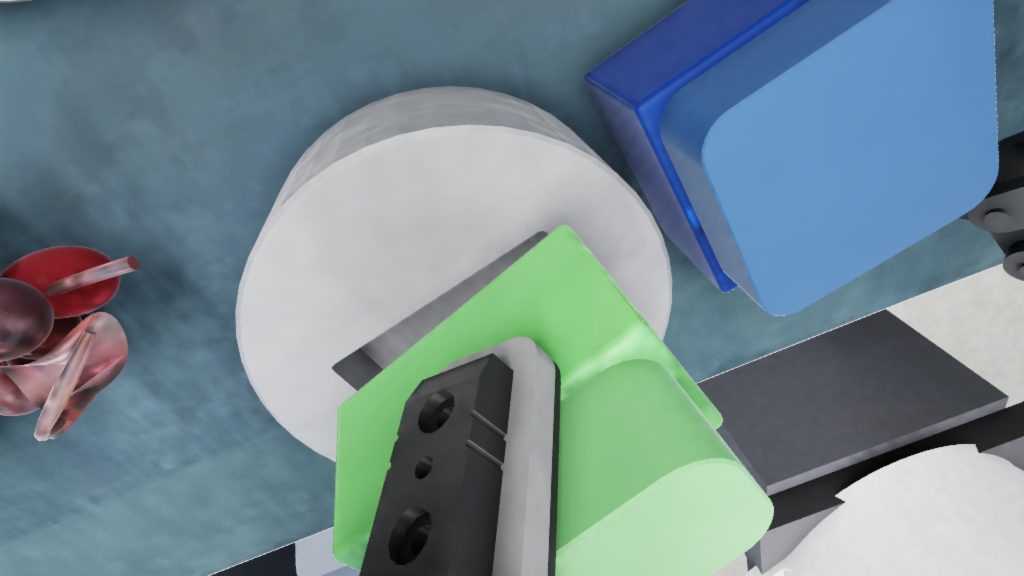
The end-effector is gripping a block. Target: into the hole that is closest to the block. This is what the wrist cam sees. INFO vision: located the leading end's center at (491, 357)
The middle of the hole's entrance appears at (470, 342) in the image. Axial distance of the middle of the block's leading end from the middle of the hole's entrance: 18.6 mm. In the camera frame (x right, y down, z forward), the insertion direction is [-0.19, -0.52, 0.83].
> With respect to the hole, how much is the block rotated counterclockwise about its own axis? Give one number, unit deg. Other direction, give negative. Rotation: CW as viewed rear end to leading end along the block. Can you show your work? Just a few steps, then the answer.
Across its leading end, its midline runs from (387, 438) to (603, 269)
Matched to the hole, that would run from (378, 432) to (609, 277)
So it's rolled about 5° counterclockwise
Answer: 5

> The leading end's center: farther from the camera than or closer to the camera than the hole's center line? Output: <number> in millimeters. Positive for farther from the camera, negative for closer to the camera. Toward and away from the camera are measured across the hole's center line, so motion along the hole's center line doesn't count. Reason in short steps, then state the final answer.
Leading end at (491, 357), hole at (470, 342)
Gap along the axis ≈ 18.6 mm
Pushed straight in, it lands at (480, 311)
Its miss has a component of 28.0 px closer to the camera
Scale that way ≈ 3.04 px/mm
Offset = 28.0 / 3.04 = 9.2 mm
Answer: -9.2

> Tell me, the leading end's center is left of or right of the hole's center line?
Right

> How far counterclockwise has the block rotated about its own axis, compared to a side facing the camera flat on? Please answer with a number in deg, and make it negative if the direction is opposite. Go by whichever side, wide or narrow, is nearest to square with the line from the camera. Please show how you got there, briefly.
Across its leading end, its midline runs from (387, 438) to (603, 269)
Square to the camera, that would run from (355, 406) to (621, 309)
So it's rolled about 23° counterclockwise
Answer: 23
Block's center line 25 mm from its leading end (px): (519, 437)
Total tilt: 4 degrees
